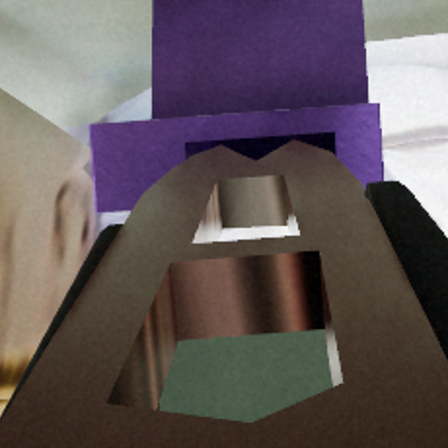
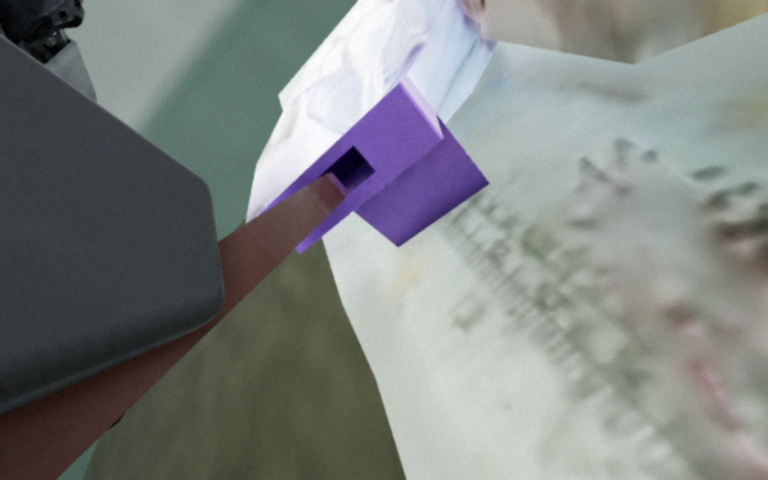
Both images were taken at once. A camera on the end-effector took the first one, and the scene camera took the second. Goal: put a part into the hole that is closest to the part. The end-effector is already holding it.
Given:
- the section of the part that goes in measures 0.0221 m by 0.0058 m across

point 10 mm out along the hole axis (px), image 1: (253, 163)
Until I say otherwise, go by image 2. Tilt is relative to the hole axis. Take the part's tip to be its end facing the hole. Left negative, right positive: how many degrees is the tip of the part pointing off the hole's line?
8°
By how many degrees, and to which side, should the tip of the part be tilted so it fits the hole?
8° to the left
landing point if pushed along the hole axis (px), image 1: (260, 159)
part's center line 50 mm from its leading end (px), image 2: (132, 353)
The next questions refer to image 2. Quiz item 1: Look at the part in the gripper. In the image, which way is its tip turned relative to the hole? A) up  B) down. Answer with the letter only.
B
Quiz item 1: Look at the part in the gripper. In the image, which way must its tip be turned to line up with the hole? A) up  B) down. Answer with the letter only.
A
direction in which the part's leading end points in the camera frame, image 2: [0.23, -0.43, 0.87]
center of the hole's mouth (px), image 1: (260, 161)
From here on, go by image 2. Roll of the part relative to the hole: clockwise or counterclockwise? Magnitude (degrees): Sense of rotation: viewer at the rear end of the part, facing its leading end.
0°
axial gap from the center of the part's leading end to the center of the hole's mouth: 0.004 m
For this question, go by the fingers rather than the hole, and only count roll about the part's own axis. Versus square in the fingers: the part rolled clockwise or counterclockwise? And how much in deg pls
counterclockwise, 1°
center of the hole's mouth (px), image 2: (328, 190)
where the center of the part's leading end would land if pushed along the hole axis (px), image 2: (328, 191)
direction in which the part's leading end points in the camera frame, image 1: [0.09, -0.16, 0.98]
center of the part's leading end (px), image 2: (324, 196)
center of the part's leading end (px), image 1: (257, 160)
